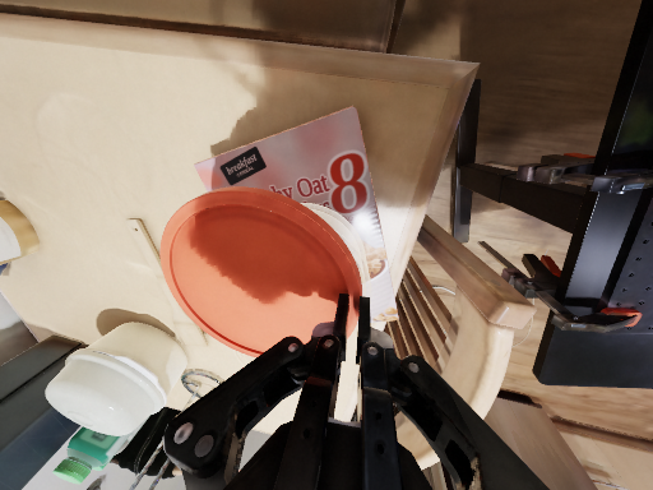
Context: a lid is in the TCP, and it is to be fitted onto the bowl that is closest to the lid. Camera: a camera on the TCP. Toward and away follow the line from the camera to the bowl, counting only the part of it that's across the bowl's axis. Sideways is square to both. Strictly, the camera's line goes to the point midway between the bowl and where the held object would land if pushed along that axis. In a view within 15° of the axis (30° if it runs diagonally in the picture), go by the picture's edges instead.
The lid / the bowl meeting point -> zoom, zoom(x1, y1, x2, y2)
zoom(90, 40, 470, 420)
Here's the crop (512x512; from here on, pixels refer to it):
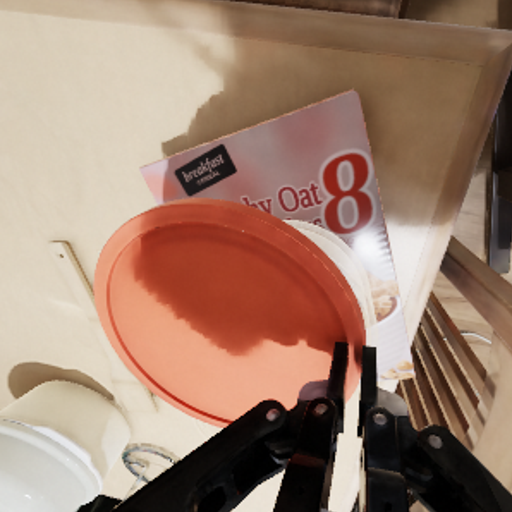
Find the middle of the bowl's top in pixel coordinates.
[271, 339]
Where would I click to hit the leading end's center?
[230, 334]
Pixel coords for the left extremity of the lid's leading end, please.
[106, 267]
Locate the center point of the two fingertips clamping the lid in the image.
[355, 357]
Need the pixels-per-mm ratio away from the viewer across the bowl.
1.1
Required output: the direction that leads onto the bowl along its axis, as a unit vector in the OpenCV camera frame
[0.16, -0.45, 0.88]
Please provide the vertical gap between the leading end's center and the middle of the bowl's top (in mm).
28
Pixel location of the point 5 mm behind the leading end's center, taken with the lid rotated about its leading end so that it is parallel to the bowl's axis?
[226, 339]
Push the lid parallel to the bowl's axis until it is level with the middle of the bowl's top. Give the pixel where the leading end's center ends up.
[248, 308]
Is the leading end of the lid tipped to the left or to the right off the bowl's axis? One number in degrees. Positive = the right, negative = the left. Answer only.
1
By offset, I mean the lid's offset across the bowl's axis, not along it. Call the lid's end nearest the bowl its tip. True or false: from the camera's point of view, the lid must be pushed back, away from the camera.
True
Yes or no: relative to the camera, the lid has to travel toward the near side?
No
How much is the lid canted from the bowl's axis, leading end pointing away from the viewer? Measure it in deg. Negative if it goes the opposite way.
-1
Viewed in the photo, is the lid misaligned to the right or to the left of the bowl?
Left
